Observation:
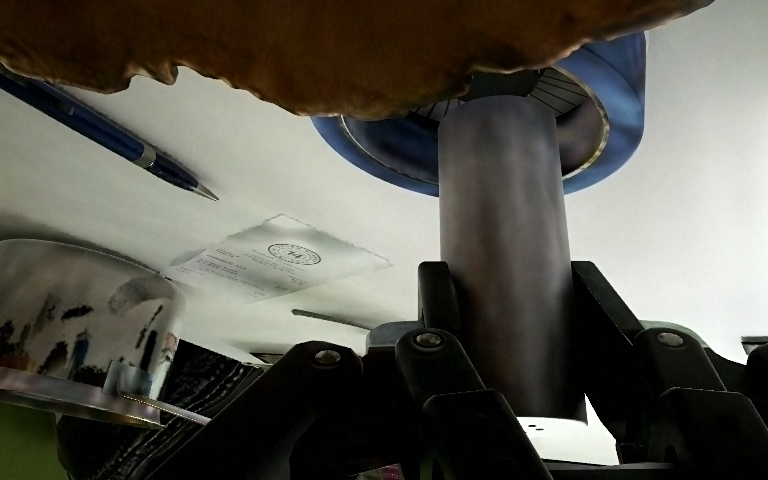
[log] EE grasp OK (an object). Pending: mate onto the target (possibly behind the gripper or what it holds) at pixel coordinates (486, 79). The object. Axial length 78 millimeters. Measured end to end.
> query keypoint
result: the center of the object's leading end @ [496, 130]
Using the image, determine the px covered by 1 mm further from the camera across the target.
2.1

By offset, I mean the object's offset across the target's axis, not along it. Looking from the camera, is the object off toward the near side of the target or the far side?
Near side

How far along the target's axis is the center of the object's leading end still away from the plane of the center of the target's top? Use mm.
20.0 mm

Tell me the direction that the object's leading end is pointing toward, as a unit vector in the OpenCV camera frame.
[0.01, -0.91, 0.41]

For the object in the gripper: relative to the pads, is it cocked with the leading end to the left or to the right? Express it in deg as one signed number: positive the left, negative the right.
-1

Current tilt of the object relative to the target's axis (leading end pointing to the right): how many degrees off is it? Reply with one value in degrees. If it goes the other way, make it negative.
-9

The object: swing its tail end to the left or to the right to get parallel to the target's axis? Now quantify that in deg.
left, 9°

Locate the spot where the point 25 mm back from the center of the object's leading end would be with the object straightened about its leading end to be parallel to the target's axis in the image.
[486, 214]

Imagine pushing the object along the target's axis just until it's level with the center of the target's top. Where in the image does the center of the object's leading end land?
[503, 69]

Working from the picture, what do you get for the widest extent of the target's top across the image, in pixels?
103 px

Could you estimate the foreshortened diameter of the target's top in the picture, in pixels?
62 px

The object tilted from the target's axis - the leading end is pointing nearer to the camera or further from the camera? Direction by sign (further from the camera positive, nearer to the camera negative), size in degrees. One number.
1

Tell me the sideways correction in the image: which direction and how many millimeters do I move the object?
Left, 4.5 mm

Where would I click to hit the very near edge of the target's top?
[489, 45]

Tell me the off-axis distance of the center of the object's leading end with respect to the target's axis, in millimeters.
6.9 mm
